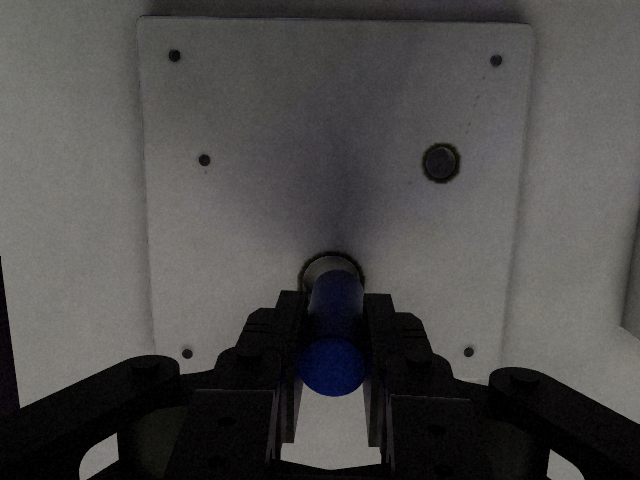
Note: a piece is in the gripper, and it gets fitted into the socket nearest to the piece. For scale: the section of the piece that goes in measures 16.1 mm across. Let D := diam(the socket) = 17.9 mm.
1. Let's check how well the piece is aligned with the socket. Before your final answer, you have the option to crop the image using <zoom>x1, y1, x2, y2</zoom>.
<zoom>270, 220, 430, 380</zoom>
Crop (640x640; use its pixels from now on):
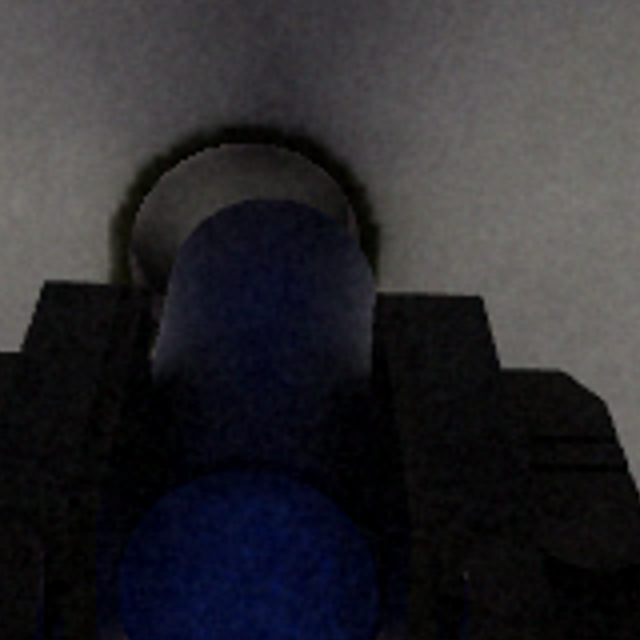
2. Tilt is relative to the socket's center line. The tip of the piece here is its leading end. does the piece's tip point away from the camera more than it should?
yes
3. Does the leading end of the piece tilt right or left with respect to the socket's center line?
Right
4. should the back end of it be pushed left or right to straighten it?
right
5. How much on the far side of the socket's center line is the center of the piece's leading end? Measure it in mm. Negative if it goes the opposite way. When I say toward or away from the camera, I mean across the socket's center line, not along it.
2
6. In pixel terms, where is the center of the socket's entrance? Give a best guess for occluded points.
[244, 254]
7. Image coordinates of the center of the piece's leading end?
[272, 294]
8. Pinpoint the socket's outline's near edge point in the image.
[224, 145]
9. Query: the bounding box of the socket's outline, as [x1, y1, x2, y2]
[130, 144, 359, 362]
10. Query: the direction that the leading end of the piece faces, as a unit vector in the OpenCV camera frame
[0.05, -0.25, 0.97]
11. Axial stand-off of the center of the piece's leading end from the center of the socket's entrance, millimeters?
3 mm
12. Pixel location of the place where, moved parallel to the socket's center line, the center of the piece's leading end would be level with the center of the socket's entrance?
[269, 278]
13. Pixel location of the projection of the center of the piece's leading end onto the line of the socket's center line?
[247, 269]
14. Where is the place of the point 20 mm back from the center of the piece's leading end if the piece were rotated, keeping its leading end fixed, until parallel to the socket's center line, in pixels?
[293, 398]
